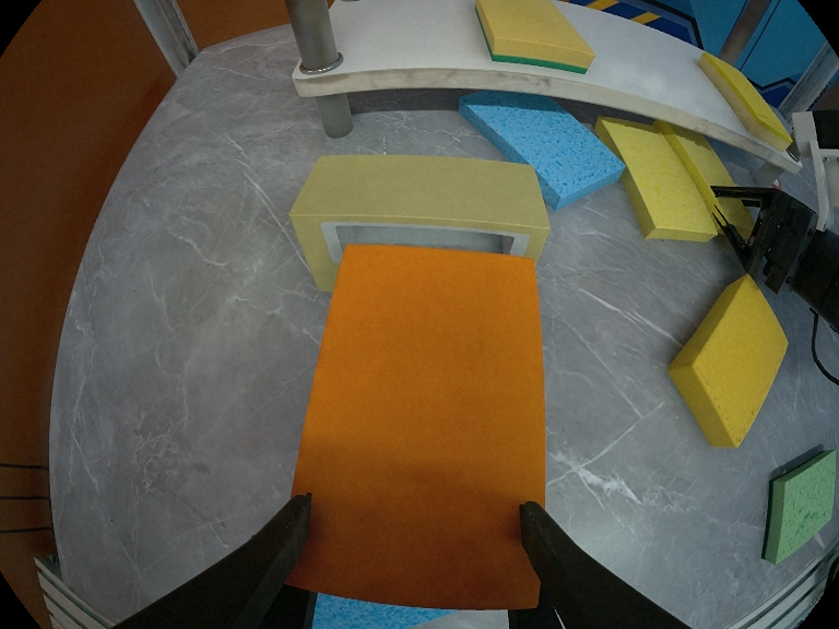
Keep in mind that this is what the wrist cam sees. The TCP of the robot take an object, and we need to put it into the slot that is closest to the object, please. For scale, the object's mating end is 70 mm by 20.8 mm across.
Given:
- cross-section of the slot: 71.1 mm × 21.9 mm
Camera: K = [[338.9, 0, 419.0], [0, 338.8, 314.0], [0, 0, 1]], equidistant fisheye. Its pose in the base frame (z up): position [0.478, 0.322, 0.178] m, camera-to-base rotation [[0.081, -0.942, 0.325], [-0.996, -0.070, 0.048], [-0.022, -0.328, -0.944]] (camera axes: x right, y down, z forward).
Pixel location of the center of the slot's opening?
(423, 247)

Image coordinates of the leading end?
(439, 263)

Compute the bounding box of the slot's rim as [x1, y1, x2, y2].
[334, 225, 515, 270]

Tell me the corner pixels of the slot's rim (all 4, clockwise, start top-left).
(334, 225), (515, 235), (504, 270), (344, 260)

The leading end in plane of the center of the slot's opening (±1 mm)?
No

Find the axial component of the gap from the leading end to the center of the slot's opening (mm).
10 mm

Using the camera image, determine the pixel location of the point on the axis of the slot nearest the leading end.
(421, 265)

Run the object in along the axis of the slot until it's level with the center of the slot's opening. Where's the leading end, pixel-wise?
(440, 245)

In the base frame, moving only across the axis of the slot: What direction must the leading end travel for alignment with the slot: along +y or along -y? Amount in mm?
+y, 7 mm

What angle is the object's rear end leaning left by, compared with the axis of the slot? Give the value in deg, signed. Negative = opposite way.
0.7

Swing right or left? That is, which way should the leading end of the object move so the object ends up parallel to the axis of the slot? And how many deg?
Left, 0.7 degrees

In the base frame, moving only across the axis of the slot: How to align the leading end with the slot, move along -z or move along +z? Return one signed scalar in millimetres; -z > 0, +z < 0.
2

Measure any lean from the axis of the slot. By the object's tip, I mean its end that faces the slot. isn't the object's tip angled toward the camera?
yes

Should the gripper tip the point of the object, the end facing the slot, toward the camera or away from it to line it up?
Away from it

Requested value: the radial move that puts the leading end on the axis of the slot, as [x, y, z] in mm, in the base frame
[-0.5, 6.8, -2.0]

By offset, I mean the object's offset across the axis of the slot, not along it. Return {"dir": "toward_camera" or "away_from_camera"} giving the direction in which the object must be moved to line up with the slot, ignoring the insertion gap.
{"dir": "away_from_camera"}

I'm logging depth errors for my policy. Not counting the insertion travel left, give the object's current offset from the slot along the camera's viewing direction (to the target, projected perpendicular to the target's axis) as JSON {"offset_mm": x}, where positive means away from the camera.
{"offset_mm": -2}

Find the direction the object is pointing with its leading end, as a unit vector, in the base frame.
[0.98, -0.01, -0.20]
